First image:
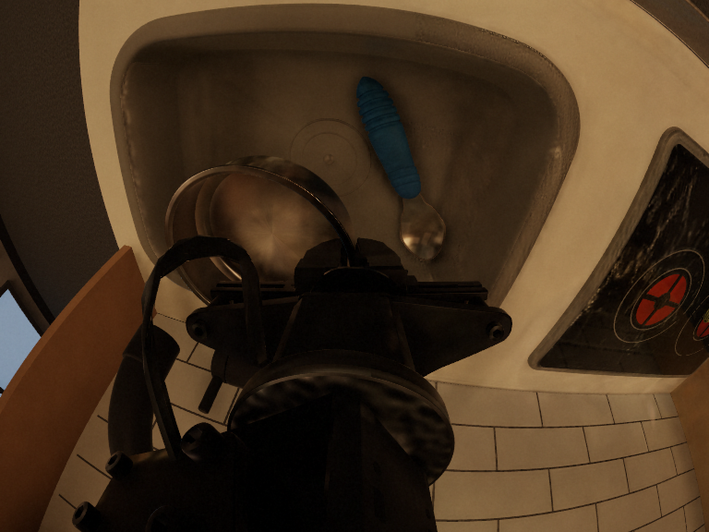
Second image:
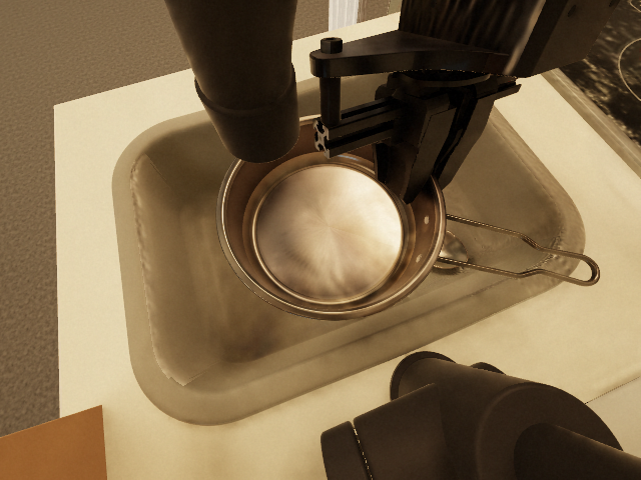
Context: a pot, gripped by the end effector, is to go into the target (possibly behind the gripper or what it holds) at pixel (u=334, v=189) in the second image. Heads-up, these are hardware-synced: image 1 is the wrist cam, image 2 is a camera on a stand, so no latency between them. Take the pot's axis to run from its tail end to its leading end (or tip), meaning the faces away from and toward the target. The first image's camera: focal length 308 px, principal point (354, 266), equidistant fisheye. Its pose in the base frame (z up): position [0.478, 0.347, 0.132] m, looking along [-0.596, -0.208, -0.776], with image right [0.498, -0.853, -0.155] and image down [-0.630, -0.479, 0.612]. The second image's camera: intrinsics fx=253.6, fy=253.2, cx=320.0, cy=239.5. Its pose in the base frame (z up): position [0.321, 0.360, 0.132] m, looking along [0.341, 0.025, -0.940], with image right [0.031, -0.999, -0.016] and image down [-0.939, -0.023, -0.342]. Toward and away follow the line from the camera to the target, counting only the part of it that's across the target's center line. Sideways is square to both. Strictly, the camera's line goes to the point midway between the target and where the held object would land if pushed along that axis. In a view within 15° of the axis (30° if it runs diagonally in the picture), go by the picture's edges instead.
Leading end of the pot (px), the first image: (273, 232)
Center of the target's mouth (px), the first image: (296, 200)
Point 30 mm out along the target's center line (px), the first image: (273, 232)
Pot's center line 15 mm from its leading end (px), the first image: (262, 249)
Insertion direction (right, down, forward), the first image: [0.15, -0.61, 0.78]
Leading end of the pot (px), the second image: (328, 227)
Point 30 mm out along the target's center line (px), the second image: (337, 155)
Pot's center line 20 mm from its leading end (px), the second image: (330, 210)
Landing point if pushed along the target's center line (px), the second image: (328, 228)
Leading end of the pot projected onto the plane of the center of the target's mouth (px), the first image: (273, 231)

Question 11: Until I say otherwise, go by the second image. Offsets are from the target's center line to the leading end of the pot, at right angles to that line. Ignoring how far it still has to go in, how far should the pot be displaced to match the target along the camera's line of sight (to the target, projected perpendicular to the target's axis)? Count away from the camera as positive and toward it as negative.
+23.8 mm

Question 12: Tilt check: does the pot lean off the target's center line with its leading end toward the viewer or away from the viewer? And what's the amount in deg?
0.1° away

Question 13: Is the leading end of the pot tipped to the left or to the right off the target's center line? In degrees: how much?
1.3° left

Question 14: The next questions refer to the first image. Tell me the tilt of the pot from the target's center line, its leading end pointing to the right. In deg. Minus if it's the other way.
-1.3
